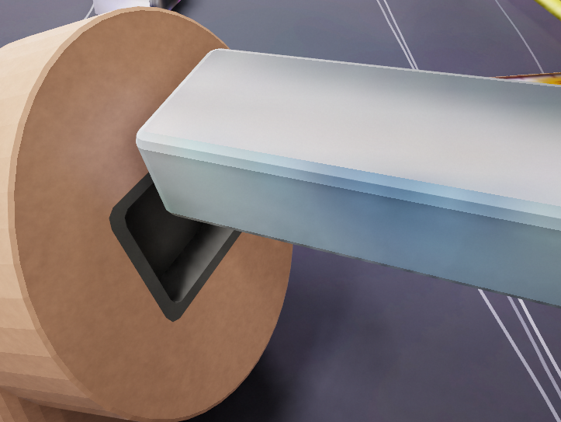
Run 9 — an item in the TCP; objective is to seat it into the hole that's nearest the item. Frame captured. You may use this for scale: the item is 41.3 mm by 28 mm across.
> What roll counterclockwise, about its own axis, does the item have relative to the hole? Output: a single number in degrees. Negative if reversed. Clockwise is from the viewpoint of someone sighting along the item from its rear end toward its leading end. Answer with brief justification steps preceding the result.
Across its leading end, its midline runs from [171, 88] to [200, 165]
Matched to the hole, that would run from [176, 84] to [196, 169]
So it's rolled about 9° counterclockwise
Final answer: 9
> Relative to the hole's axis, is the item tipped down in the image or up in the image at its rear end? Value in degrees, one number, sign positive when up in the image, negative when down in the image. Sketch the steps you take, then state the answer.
Leading end at [187, 129]
50 mm back along its center line: [358, 158]
If it were straight, that would be at [353, 103]
The difference has a component of 54.8 px down in the image
At about 4.27 px/mm, that's 54.8 / 4.27 = 12.8 mm
Its rear end leans asin(12.8 / 50) = 15° that way, so its leading end points up in the image
Final answer: -15
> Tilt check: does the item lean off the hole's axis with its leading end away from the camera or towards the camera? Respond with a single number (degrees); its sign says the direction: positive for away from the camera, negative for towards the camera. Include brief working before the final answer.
If it were straight, the item would be seen about 50° from end-on
It's seen about 55° from end-on
Its rear end leans 55 - 50 = 5° away from the camera, so its leading end points towards the camera
Final answer: -5
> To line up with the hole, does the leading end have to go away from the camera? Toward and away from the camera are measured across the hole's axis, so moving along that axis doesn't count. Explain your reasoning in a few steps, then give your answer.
Leading end at [187, 129], hole at [192, 214]
Gap along the axis ≈ 11.7 mm
Pushed straight in, it lands at [155, 134]
Its miss has a component of 26.6 px towards the camera
Scale that way ≈ 2.3 px/mm
Offset = 26.6 / 2.3 = 11.6 mm
Final answer: yes
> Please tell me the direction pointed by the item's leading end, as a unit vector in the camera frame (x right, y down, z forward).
[-0.90, -0.20, 0.39]
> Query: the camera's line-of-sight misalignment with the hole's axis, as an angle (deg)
50 degrees
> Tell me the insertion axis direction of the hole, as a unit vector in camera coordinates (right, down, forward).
[-0.86, 0.04, 0.51]
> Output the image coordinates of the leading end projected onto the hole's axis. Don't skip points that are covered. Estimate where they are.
[222, 212]
